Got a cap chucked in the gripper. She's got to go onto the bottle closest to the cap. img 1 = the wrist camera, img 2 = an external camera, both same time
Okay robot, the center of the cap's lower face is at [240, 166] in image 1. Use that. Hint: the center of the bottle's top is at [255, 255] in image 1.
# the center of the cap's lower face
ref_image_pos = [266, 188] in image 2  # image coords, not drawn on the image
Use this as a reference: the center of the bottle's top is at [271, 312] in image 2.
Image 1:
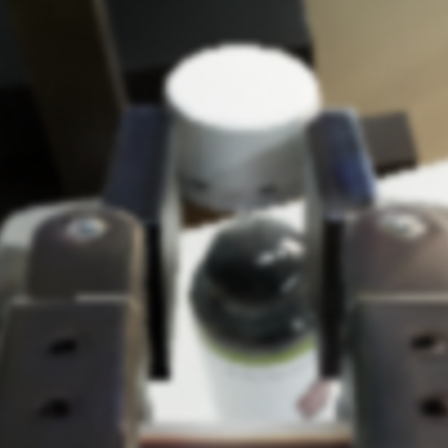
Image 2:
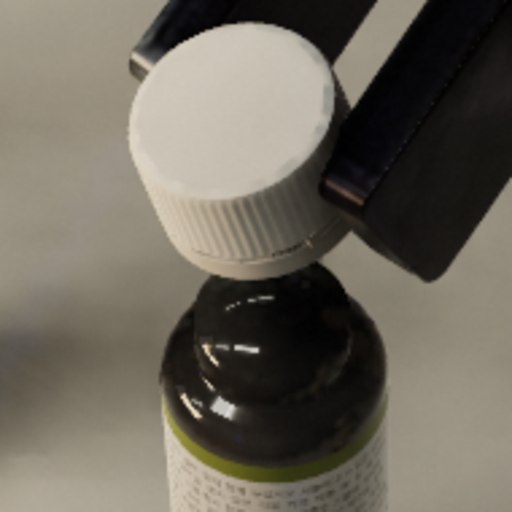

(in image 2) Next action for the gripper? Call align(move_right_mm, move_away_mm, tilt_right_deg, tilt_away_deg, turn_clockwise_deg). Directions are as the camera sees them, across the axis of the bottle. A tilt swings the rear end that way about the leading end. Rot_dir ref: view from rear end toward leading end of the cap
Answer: align(0.0, 0.4, 13, 4, 0)
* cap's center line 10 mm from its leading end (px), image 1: [241, 107]
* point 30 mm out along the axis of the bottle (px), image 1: [236, 123]
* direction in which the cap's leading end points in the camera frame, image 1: [0.00, 0.79, 0.61]
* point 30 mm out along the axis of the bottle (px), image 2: [263, 125]
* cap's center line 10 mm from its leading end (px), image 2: [240, 131]
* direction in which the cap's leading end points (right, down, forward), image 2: [0.27, 0.49, 0.83]
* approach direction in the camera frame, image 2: [0.05, 0.56, 0.82]
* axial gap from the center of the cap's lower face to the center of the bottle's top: 20.9 mm
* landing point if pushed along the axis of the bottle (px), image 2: [272, 316]
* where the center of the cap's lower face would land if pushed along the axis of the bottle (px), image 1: [253, 254]
